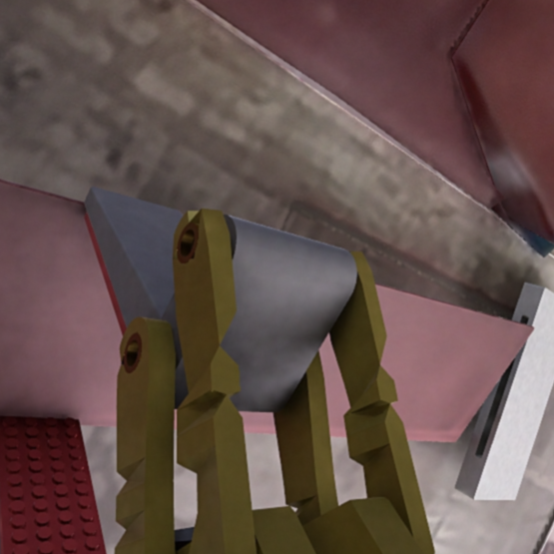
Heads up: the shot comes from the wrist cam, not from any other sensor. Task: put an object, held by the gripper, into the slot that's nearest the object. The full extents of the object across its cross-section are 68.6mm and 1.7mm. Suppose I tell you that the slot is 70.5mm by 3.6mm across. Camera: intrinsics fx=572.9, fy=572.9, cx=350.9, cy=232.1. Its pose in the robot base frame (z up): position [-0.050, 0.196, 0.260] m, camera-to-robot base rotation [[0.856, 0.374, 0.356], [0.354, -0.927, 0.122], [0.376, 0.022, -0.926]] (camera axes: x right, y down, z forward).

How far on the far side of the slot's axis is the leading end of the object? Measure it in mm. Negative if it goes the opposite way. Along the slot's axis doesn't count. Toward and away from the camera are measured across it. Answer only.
0
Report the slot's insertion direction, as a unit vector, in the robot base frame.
[0.91, 0.00, -0.41]
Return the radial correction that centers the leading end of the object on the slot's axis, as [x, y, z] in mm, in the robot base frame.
[-0.2, 1.6, -0.5]
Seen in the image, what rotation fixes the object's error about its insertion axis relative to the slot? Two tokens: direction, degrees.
anticlockwise 22
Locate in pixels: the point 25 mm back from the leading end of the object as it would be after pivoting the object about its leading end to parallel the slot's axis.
[467, 377]
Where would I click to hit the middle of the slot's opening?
[502, 385]
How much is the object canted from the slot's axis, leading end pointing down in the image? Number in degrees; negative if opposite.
-5
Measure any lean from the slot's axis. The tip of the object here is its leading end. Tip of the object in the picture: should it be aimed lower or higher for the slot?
lower
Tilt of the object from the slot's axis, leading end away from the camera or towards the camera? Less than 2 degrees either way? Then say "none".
Towards
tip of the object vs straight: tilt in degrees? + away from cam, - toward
-8°
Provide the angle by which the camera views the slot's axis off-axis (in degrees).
26
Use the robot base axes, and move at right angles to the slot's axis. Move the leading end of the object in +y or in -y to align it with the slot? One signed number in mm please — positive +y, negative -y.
2
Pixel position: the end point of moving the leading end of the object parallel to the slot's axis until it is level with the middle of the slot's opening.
[502, 388]
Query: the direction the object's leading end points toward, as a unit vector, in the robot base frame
[0.95, 0.10, -0.29]
